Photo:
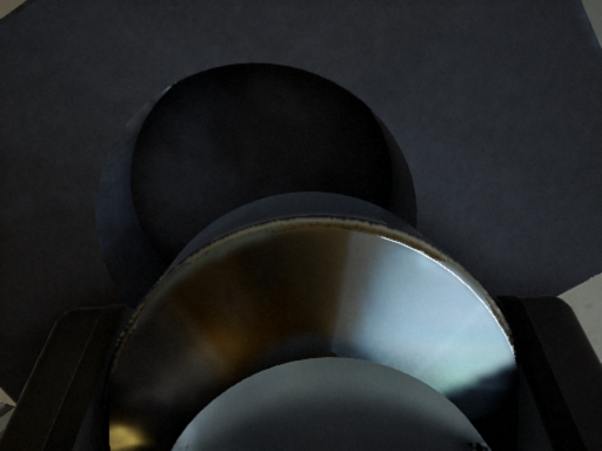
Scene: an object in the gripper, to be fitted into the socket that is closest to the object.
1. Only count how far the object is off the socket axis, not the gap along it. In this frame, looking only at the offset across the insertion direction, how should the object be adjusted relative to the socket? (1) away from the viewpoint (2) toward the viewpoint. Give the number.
2

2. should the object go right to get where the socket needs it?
no

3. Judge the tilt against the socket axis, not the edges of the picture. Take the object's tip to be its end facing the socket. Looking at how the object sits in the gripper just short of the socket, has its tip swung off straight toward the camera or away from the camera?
Its tip has swung 10° away from the camera.

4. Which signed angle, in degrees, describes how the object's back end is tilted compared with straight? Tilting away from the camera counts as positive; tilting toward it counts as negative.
-10°

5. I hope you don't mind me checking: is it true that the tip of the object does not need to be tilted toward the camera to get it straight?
No
